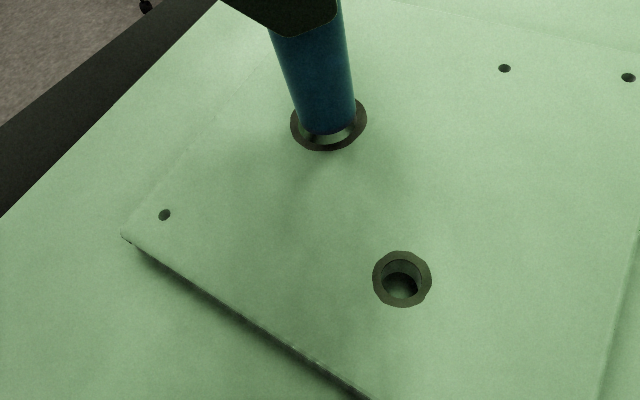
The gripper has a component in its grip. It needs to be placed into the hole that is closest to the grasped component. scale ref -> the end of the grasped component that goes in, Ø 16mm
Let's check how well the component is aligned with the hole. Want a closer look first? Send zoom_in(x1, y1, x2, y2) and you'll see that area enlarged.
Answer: zoom_in(220, 0, 420, 200)
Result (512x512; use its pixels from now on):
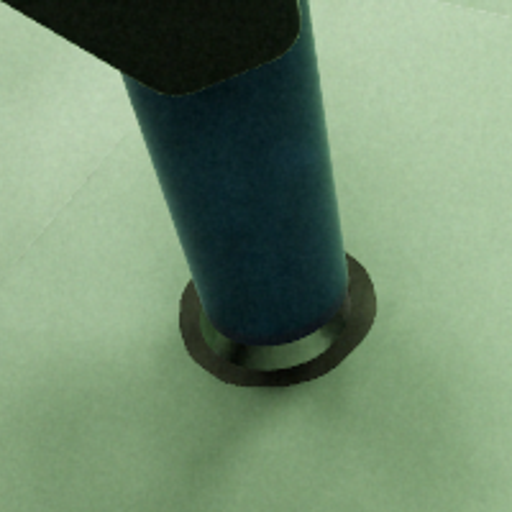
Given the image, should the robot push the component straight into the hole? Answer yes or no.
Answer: Yes. It's lined up and straight, so push it straight in.
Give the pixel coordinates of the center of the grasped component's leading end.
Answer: x=275, y=290
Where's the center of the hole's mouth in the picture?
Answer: x=273, y=307
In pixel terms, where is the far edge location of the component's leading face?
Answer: x=264, y=237
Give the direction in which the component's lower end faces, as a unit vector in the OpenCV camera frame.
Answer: [0.18, 0.47, 0.86]
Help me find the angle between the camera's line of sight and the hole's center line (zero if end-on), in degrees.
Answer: 41°
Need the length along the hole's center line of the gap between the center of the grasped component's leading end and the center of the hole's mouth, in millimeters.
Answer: 3 mm
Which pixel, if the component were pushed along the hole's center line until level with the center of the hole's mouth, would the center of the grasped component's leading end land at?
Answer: x=278, y=309
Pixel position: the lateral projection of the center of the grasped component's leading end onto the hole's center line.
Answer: x=270, y=288
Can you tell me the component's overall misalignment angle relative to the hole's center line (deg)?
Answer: 2°
